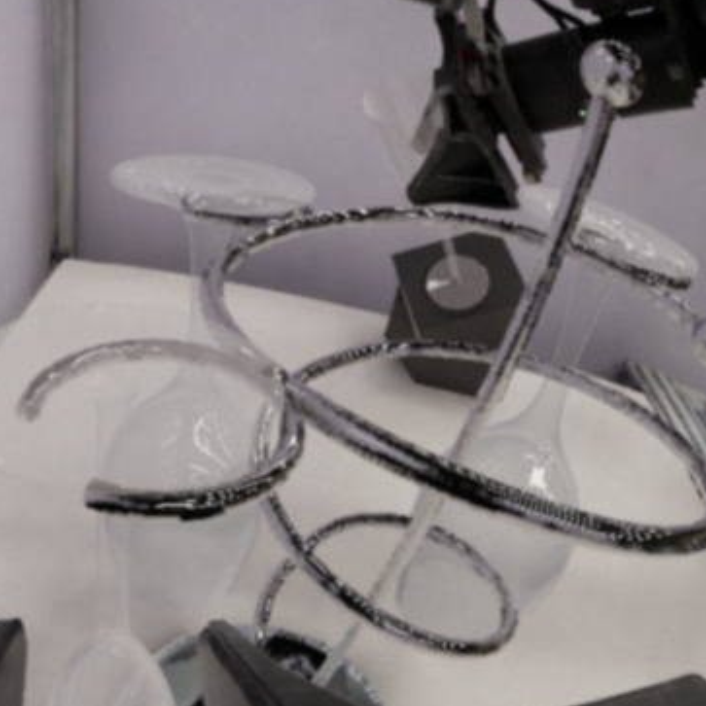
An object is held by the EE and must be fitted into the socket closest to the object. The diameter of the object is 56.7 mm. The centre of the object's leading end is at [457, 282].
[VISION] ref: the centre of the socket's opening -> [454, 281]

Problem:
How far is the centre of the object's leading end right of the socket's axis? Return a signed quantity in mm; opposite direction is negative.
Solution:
2.5
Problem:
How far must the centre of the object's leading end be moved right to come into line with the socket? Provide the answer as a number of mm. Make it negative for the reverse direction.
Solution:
-2.5
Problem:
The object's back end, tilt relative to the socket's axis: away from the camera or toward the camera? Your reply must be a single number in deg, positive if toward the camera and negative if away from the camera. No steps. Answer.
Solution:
1.7
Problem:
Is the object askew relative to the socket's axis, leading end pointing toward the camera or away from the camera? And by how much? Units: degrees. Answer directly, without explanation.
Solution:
Away, 1.7°
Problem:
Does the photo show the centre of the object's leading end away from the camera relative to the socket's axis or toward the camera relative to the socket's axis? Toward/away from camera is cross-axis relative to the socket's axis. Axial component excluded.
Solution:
Toward
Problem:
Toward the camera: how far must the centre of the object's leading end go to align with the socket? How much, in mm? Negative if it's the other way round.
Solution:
-4.6
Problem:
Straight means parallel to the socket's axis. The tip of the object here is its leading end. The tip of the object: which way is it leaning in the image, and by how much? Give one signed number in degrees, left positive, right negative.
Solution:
-2.2°
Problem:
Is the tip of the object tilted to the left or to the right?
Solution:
The tip is tilted to the right.
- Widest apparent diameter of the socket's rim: 63 px
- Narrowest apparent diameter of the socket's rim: 52 px
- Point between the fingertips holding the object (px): [407, 164]
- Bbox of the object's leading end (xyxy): [426, 256, 488, 309]
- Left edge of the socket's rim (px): [423, 285]
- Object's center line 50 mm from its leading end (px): [448, 246]
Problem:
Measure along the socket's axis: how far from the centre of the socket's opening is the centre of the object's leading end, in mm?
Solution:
Unclear from this far: probably 0 to 20 mm. A closer look would help.
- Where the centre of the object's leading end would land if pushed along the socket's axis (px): [457, 285]
